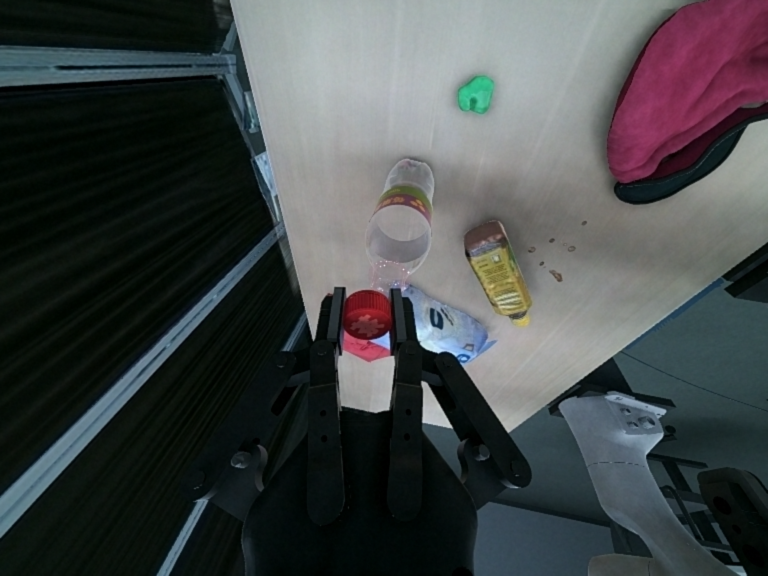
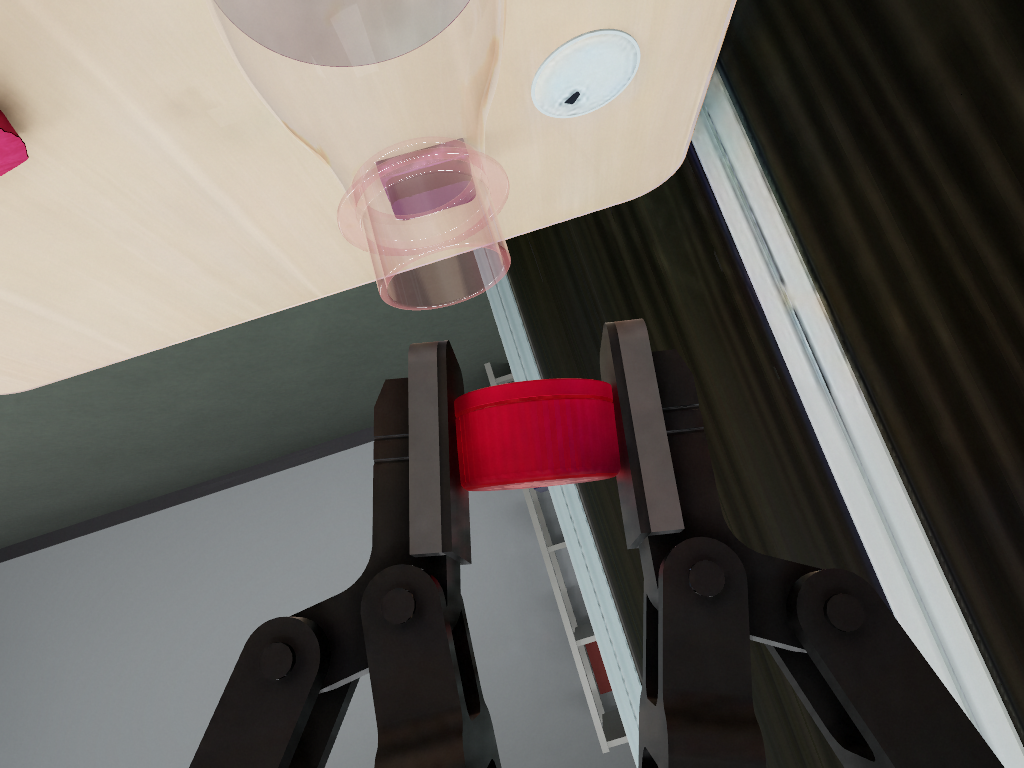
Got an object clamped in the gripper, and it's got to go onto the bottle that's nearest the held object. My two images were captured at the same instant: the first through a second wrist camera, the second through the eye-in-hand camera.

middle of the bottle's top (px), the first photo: [386, 291]
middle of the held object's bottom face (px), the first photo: [367, 306]
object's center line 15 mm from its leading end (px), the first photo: [367, 325]
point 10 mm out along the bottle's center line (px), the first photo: [383, 300]
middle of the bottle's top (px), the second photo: [446, 279]
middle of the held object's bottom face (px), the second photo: [532, 395]
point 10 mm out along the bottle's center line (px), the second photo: [461, 329]
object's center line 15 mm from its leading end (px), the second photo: [540, 477]
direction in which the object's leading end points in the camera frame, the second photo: [-0.09, -0.98, 0.20]
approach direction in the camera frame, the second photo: [-0.29, -0.92, 0.25]
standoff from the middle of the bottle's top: 24 mm
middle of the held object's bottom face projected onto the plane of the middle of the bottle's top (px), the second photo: [495, 281]
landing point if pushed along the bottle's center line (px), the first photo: [374, 281]
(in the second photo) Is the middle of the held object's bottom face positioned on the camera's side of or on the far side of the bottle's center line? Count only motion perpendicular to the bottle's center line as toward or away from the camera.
far side
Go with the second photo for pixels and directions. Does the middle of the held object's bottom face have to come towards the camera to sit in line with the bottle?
yes
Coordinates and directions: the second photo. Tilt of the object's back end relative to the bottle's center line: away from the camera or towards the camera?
away
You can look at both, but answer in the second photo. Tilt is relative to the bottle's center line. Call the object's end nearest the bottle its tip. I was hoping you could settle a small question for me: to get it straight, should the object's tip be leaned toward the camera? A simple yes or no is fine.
No
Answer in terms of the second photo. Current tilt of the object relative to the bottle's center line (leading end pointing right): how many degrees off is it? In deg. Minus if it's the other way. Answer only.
12
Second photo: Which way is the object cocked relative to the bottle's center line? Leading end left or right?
right
